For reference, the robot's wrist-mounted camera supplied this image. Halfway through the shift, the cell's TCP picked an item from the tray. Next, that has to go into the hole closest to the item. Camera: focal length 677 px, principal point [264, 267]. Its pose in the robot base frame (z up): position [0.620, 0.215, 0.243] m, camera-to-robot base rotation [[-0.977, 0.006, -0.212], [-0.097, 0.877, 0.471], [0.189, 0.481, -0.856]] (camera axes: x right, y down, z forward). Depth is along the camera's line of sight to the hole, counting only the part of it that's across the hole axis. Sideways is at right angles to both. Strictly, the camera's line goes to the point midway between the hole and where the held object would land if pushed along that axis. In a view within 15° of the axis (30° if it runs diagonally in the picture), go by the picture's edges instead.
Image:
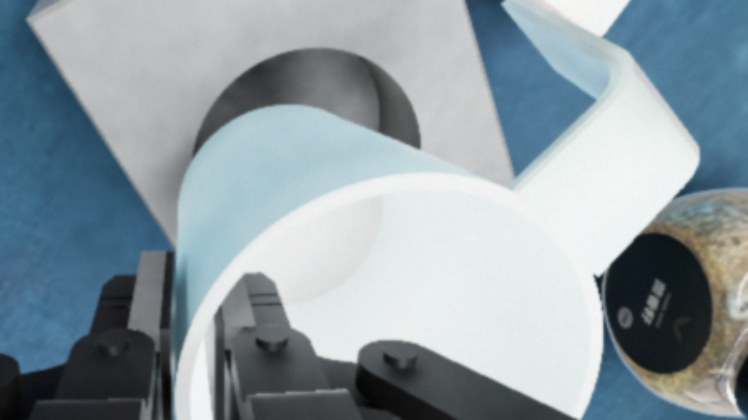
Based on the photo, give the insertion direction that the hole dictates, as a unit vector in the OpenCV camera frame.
[-0.19, -0.48, 0.86]

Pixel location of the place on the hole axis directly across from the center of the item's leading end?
[314, 176]

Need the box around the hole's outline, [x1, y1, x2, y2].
[191, 48, 421, 271]

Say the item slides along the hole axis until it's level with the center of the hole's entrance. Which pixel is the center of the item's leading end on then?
[280, 203]

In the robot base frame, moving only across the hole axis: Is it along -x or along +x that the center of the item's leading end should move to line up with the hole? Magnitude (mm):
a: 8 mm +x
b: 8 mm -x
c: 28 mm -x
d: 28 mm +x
b

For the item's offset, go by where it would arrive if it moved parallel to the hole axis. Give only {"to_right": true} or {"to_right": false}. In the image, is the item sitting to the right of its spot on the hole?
{"to_right": false}

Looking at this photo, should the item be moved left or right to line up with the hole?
It should be moved right.

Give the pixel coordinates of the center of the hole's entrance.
[309, 169]

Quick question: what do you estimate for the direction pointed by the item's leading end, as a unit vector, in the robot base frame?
[-0.03, 0.11, -0.99]

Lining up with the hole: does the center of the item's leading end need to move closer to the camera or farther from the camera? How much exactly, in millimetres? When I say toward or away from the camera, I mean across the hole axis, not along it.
Closer, 5 mm

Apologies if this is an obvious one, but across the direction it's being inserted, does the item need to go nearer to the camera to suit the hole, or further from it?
nearer

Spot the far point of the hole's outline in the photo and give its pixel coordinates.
[358, 253]

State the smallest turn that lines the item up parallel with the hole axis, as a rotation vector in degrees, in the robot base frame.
[-6, -2, 0]

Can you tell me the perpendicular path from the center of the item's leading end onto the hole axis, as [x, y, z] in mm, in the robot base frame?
[-8.1, -12.0, 0.0]

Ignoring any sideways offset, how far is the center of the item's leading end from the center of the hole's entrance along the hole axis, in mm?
6 mm

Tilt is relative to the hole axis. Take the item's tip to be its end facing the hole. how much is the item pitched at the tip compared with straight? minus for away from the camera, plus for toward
-6°

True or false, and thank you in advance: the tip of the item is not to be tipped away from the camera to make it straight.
True

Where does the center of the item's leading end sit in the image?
[284, 211]
